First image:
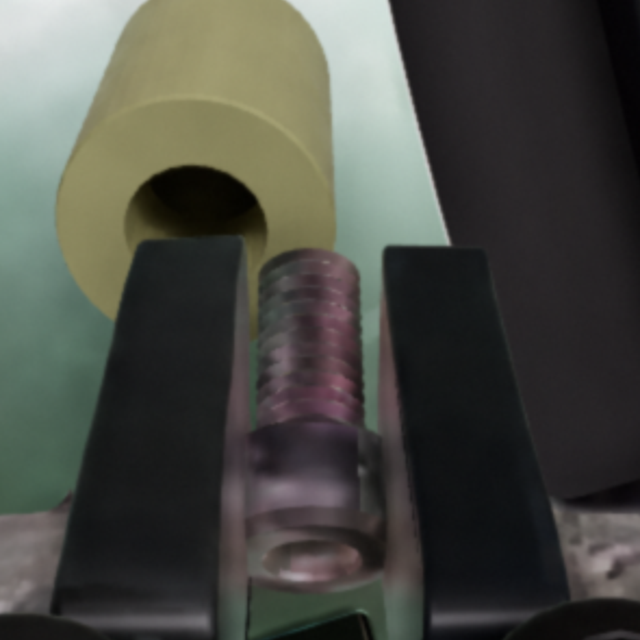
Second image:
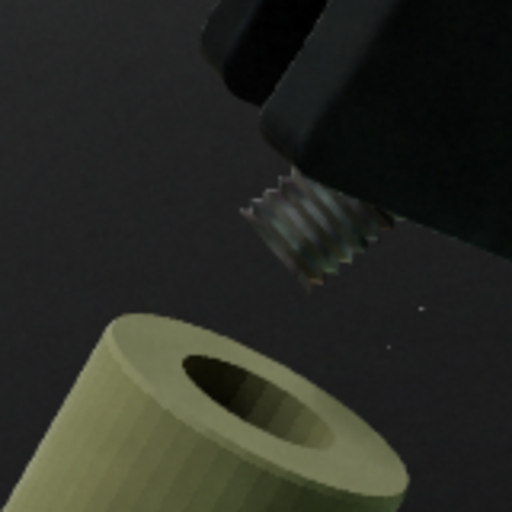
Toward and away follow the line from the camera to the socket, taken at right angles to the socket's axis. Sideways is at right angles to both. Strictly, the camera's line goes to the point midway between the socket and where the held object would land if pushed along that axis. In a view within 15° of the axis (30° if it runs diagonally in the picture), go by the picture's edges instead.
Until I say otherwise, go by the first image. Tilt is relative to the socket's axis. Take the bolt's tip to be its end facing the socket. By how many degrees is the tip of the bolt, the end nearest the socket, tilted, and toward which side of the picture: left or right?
3° to the left

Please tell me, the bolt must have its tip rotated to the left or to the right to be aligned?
To the right.

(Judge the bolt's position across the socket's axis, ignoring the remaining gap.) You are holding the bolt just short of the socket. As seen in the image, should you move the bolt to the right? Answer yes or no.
No

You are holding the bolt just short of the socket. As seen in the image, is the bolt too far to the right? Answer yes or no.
Yes

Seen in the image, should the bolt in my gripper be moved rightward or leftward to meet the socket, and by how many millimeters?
Leftward, 9.3 mm

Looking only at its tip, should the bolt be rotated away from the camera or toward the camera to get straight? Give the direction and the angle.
Away from the camera, 25°

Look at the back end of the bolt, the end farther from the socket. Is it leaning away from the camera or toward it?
Away
